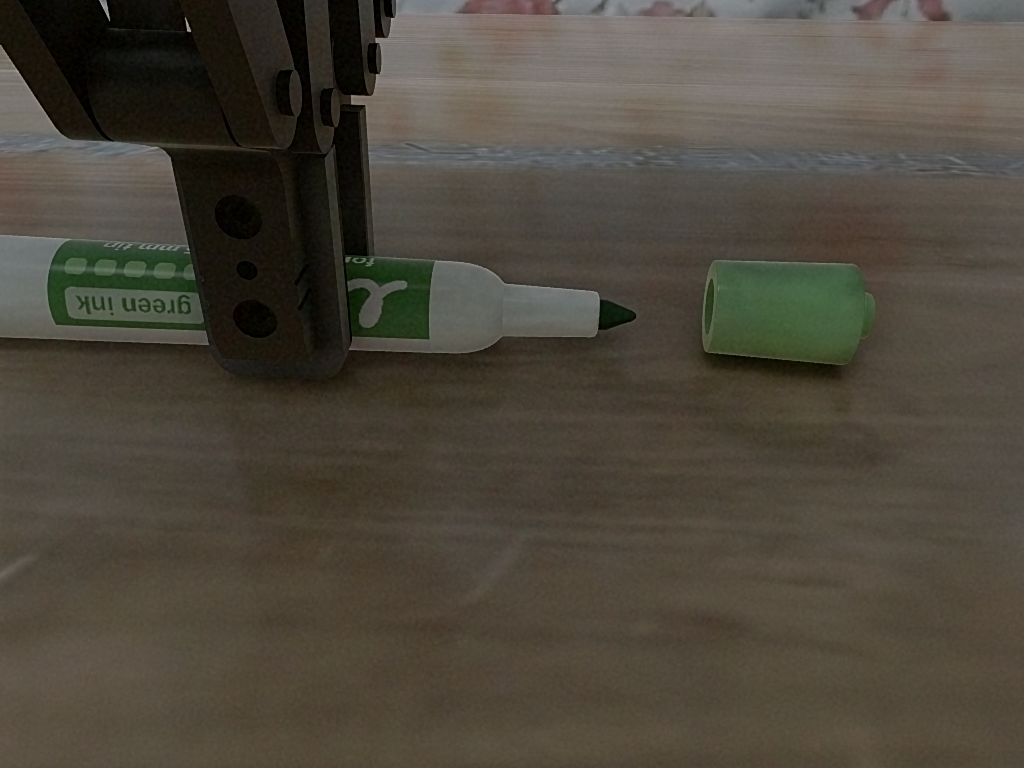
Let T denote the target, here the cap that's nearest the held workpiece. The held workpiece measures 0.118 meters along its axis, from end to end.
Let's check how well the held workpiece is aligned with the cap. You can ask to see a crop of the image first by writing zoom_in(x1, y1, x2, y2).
zoom_in(420, 140, 790, 510)
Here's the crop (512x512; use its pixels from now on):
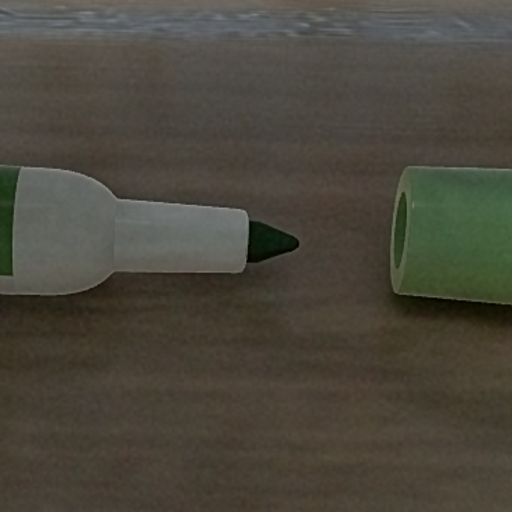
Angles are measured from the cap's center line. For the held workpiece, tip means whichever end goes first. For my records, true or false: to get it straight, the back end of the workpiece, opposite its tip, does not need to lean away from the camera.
False
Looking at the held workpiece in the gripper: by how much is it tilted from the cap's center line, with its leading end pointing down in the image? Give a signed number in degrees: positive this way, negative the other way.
-1
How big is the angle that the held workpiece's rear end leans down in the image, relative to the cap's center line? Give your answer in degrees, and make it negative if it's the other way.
1
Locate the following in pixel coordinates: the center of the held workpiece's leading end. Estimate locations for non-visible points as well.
[298, 243]
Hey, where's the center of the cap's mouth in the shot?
[400, 230]
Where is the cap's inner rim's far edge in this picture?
[394, 230]
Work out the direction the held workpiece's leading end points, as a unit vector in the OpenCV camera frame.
[1.00, 0.05, -0.02]
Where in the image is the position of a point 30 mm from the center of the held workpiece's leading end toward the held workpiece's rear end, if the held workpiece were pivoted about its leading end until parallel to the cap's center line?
[62, 229]
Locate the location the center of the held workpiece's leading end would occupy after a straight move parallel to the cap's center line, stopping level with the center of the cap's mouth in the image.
[397, 249]
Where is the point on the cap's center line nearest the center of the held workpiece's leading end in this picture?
[300, 224]
